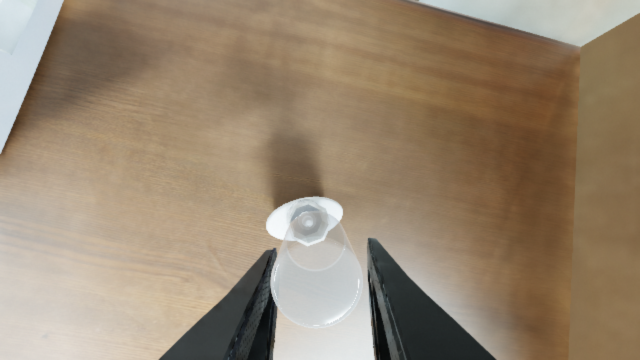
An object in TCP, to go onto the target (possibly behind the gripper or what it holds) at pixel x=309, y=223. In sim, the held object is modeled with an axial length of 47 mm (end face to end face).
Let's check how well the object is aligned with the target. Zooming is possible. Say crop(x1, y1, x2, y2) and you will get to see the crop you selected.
crop(250, 160, 380, 290)
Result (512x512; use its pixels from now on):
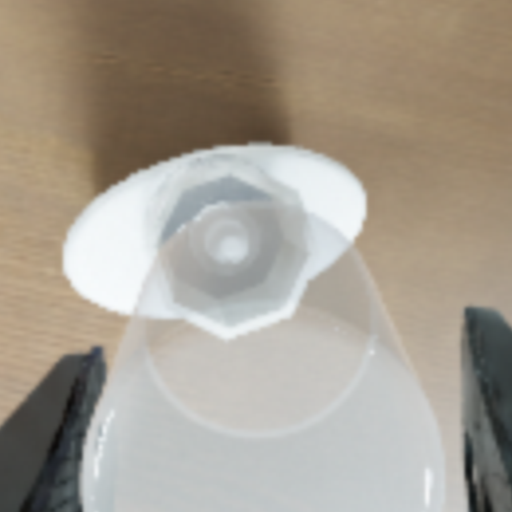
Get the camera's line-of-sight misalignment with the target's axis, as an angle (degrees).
6°
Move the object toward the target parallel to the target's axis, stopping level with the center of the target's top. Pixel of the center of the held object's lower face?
(248,303)
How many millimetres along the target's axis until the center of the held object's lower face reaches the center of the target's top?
Can't tell exactly when looking along the axis: probably 6 to 21 mm. A side view would help.
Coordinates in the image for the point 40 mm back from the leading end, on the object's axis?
(262,453)
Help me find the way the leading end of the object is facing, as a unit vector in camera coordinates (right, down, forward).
[-0.03, -0.03, 1.00]
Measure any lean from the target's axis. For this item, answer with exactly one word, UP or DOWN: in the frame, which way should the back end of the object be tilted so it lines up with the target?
UP
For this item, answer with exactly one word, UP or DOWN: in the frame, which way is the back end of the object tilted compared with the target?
DOWN
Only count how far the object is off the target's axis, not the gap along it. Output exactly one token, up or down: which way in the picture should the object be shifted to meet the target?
up
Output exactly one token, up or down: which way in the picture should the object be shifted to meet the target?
up
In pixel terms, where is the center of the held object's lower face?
(258,319)
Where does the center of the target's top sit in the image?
(233,249)
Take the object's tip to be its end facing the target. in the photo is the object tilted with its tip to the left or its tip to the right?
right
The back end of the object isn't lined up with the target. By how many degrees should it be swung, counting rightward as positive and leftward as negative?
+4°
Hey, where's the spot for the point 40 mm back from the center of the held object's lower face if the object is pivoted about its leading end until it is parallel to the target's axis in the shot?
(298,388)
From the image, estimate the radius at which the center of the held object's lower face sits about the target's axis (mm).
8.3 mm
